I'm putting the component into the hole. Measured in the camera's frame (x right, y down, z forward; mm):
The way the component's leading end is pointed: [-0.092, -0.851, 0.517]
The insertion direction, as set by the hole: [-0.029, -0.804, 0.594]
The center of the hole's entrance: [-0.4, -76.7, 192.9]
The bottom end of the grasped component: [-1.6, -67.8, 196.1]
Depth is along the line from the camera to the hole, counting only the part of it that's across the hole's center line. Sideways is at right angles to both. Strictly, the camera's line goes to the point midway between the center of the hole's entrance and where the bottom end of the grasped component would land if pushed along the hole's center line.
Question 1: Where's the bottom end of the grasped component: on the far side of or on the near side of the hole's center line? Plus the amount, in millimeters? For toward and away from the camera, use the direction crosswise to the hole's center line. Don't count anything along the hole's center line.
7.8 mm to the far side
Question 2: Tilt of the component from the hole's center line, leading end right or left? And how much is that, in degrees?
3.5 degrees left
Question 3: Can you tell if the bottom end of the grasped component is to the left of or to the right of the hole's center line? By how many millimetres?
1.6 mm left
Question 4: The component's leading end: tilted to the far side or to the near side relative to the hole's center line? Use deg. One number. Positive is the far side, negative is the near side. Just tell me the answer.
-5.3
